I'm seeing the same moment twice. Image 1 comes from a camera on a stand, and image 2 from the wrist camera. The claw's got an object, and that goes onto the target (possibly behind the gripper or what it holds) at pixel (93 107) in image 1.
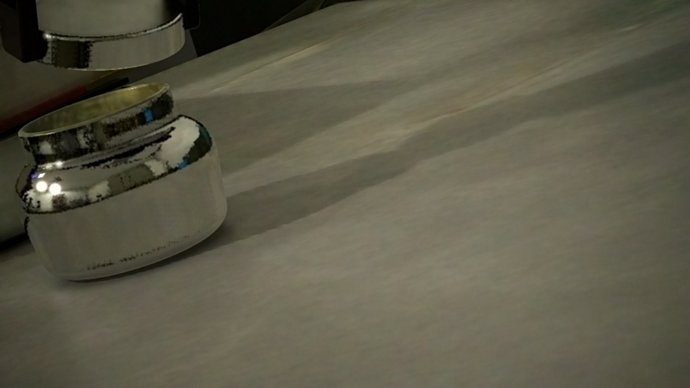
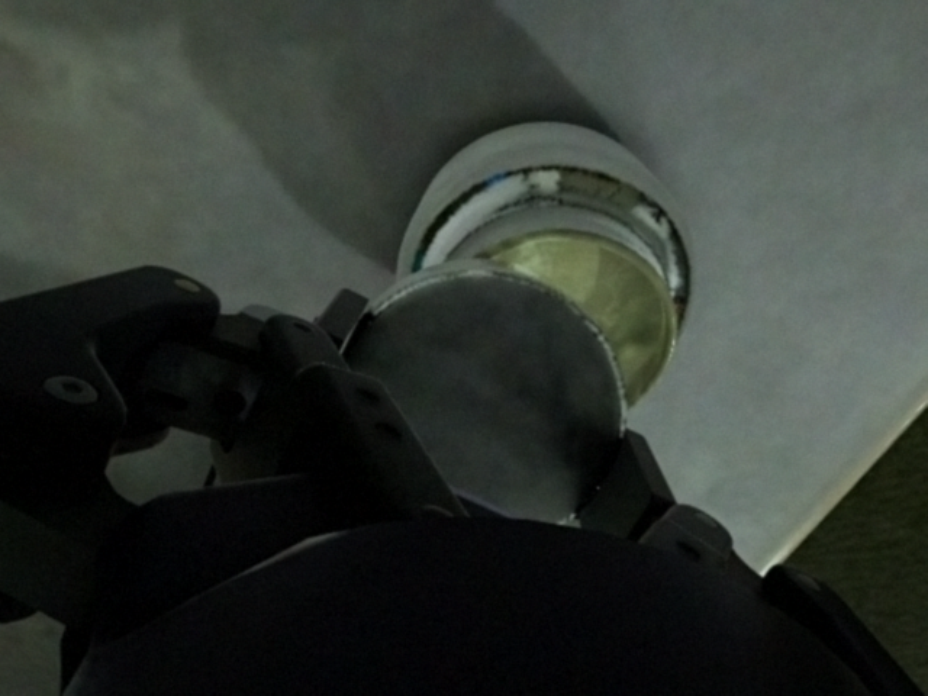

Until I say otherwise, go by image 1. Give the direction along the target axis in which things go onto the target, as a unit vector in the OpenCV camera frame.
[0.28, 0.93, 0.22]

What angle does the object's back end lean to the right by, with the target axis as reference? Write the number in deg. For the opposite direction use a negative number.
14

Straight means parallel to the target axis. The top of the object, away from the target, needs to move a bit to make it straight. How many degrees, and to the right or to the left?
14° to the left

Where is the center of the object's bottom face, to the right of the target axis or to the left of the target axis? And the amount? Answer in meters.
Right, 0.0119 m

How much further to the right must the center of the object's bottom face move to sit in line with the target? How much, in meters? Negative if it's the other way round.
-0.0119

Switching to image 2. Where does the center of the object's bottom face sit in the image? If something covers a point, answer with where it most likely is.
[477, 397]

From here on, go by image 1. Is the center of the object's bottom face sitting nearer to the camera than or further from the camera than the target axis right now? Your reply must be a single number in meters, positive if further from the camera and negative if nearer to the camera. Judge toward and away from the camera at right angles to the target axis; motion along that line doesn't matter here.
0.0141

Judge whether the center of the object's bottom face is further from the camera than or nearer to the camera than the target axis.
Further

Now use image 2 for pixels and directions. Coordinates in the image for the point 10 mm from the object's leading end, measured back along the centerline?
[477, 412]

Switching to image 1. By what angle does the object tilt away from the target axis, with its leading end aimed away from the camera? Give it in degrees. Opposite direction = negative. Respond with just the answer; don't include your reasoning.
14

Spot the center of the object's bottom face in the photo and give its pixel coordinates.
[104, 43]

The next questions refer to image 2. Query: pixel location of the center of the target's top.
[552, 343]

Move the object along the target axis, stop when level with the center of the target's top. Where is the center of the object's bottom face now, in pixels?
[477, 345]

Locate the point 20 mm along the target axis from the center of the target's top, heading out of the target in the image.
[558, 393]

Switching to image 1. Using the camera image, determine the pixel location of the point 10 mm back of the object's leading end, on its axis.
[102, 18]

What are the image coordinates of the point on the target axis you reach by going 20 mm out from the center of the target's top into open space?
[76, 58]

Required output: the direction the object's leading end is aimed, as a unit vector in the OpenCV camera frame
[0.00, 0.92, 0.40]

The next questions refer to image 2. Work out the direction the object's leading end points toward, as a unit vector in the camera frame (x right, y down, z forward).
[0.01, -0.26, 0.97]

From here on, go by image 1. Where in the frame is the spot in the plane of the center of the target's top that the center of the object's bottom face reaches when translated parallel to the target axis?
[120, 93]
